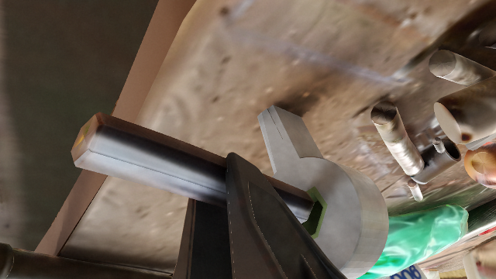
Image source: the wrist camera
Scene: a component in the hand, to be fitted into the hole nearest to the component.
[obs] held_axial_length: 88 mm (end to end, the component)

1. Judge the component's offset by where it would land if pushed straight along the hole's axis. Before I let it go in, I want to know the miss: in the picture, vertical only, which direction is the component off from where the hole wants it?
Up
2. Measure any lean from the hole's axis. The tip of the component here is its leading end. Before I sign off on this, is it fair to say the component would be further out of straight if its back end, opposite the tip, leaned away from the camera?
Yes
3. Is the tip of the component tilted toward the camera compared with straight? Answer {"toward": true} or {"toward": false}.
{"toward": true}
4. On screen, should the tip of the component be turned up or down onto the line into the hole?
up
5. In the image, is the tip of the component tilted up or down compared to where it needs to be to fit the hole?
down
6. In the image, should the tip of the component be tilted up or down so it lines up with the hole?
up
